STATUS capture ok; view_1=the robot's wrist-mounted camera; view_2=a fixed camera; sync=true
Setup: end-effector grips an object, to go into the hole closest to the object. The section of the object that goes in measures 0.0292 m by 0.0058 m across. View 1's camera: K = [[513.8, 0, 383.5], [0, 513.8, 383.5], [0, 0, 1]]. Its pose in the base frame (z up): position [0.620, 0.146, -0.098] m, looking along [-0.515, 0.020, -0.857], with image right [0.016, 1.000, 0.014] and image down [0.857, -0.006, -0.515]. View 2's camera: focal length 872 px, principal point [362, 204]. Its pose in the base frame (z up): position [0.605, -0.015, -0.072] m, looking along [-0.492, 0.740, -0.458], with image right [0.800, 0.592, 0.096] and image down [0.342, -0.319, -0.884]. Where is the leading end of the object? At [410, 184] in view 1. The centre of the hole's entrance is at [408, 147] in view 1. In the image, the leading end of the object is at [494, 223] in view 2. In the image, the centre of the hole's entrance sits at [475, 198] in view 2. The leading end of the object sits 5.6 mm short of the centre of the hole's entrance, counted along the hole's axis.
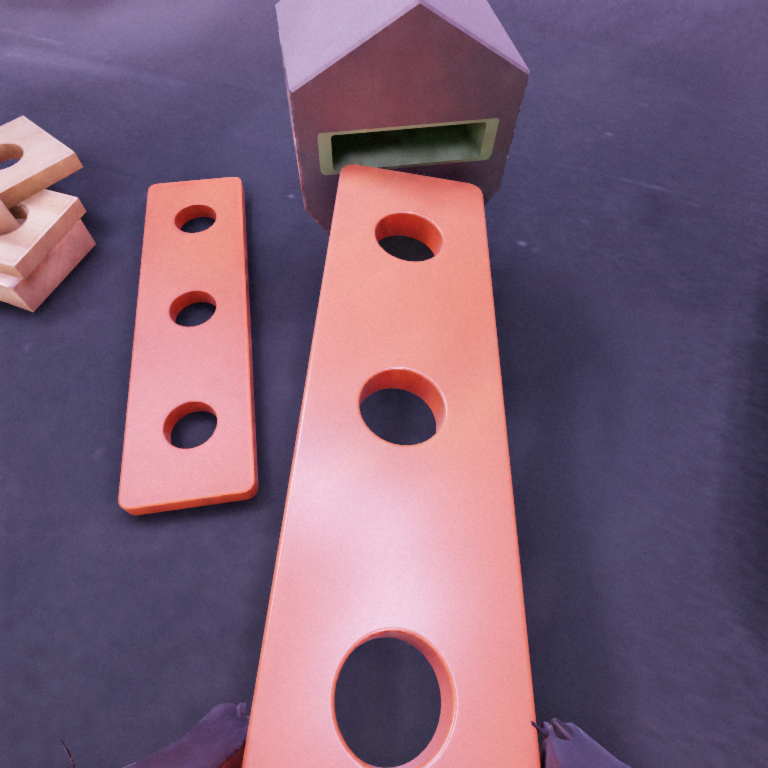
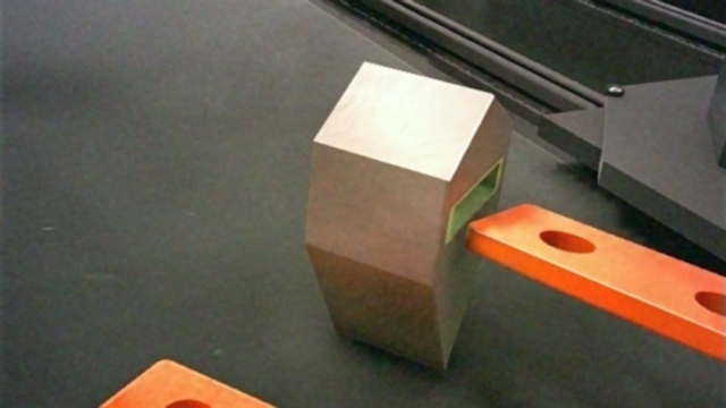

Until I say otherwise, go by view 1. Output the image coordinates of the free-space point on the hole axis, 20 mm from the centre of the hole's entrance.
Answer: [431, 213]
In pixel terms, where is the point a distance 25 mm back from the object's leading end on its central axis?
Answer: [407, 272]
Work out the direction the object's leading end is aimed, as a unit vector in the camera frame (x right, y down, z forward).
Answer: [0.05, -0.84, 0.54]
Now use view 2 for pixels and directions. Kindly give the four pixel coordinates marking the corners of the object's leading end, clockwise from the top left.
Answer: [464, 223], [525, 202], [520, 223], [459, 247]
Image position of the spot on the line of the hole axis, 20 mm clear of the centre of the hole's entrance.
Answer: [558, 223]
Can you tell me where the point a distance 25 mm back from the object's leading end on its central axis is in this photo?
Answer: [590, 262]
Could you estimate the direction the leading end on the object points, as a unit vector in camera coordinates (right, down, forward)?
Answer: [-0.76, -0.33, 0.56]
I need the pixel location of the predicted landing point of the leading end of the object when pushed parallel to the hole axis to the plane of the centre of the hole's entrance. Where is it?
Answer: [472, 216]
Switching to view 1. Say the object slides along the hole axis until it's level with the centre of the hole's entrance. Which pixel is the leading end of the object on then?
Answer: [404, 167]
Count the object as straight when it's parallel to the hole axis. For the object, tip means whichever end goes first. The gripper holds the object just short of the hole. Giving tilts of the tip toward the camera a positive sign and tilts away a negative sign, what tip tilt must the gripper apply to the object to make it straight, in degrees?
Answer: +6.4°
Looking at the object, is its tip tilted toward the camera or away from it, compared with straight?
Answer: away
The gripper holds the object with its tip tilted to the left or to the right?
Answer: The tip is tilted to the right.
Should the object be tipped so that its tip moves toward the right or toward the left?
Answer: Its tip should move toward the left.
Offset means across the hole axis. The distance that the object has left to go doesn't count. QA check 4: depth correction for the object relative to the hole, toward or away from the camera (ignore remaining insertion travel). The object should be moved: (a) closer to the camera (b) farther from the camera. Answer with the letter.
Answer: a
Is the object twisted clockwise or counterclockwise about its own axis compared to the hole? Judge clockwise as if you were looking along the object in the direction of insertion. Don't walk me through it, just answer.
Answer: clockwise
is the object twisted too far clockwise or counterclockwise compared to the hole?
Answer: clockwise
